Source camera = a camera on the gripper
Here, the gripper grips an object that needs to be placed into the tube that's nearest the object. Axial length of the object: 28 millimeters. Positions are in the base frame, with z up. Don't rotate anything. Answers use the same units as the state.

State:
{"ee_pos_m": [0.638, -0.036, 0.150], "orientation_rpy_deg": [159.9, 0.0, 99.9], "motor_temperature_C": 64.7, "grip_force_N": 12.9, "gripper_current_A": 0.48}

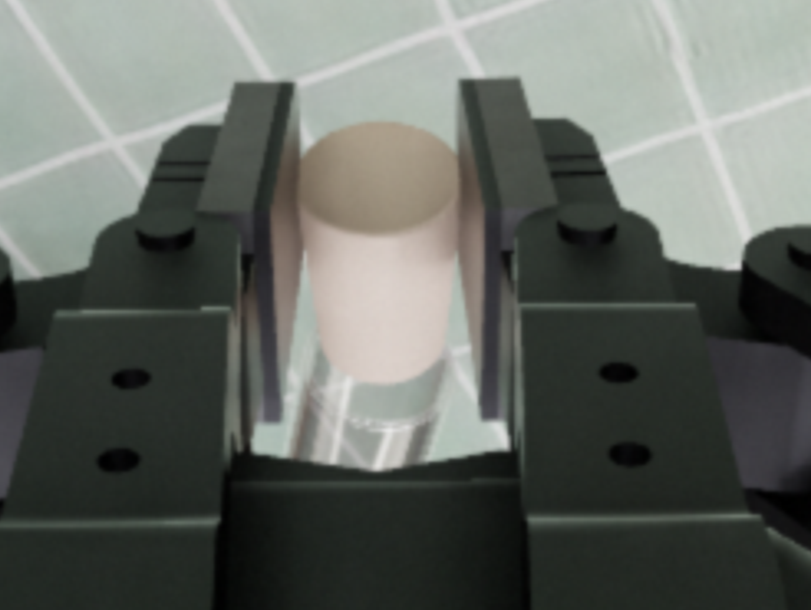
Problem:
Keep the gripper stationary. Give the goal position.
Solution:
[0.638, -0.036, 0.150]

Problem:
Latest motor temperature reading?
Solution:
64.7 C
